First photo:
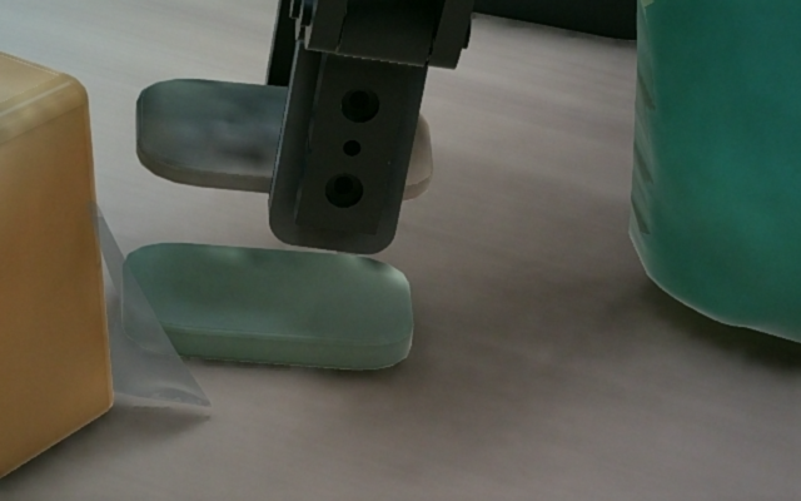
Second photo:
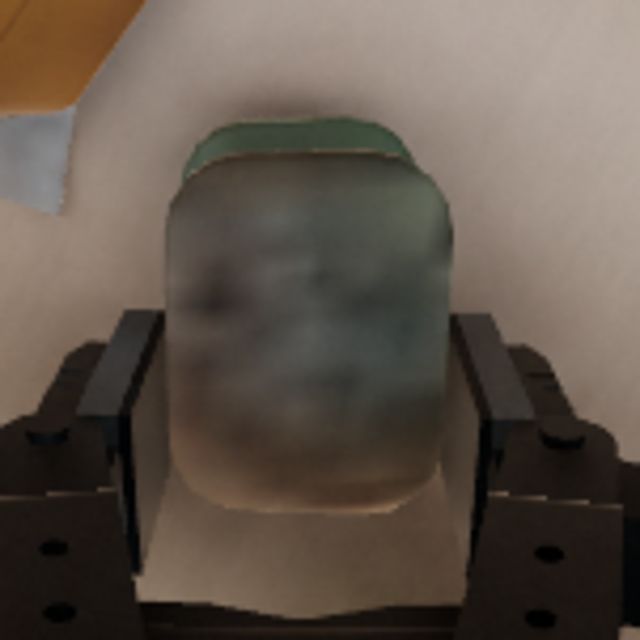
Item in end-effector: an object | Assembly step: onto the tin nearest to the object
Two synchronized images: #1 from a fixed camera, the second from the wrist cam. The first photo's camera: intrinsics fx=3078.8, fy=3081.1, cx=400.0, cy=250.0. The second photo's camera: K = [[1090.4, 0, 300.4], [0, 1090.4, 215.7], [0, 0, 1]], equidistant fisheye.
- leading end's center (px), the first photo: x=283, y=149
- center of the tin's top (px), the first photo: x=268, y=289
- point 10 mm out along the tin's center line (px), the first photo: x=273, y=239
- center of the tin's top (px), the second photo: x=298, y=281
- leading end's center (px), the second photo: x=306, y=336
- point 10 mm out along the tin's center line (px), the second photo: x=301, y=298
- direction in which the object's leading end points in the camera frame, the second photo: [0.02, -0.23, 0.97]
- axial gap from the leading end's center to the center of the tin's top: 27.6 mm
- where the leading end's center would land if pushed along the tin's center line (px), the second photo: x=297, y=281
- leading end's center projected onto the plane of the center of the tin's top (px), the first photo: x=268, y=290

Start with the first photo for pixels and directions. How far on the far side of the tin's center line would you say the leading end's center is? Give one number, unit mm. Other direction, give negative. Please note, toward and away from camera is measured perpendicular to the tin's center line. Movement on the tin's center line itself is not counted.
-0.2

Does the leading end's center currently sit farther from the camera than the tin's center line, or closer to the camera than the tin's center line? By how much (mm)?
0.2 mm closer

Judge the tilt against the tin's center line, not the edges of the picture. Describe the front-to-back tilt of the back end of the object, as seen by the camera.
Leaning toward the camera

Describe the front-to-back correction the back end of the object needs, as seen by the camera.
Leaning away from the camera

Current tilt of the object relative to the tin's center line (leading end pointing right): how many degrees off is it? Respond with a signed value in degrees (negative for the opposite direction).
-1
